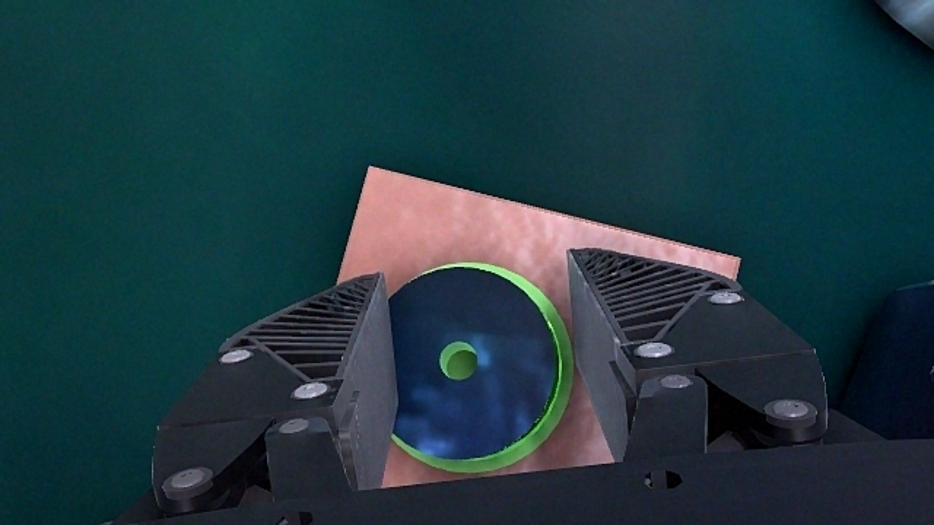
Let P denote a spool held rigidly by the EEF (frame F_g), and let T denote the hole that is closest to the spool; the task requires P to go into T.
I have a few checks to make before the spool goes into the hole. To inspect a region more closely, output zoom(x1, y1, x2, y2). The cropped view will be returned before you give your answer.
zoom(270, 150, 610, 490)
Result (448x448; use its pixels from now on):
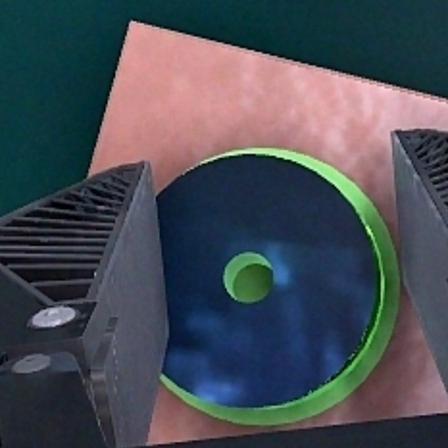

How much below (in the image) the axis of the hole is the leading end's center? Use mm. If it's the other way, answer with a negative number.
0.1

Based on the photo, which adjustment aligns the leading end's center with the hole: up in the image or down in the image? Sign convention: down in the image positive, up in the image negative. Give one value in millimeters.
-0.1

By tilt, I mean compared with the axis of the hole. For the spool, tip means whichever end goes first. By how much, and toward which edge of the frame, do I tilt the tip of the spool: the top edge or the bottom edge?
8° toward the top edge

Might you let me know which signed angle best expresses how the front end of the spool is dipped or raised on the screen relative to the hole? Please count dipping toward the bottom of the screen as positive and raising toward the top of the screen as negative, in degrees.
+8°

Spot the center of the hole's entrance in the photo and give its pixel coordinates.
[261, 285]

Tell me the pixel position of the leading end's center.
[255, 286]

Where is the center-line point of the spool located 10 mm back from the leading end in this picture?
[250, 280]

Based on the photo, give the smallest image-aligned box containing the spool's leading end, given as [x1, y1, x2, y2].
[140, 172, 373, 406]

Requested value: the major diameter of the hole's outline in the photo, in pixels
246 px

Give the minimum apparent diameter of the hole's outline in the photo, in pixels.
242 px

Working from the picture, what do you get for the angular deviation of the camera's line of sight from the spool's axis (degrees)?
7°

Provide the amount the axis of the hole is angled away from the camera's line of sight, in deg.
4°

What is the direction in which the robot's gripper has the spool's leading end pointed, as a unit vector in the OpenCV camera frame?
[0.08, 0.23, 0.97]

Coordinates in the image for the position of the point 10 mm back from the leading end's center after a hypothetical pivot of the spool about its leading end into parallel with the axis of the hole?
[252, 288]

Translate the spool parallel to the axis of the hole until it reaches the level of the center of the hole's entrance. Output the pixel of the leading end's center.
[257, 285]

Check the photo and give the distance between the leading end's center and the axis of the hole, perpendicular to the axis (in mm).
0.6 mm
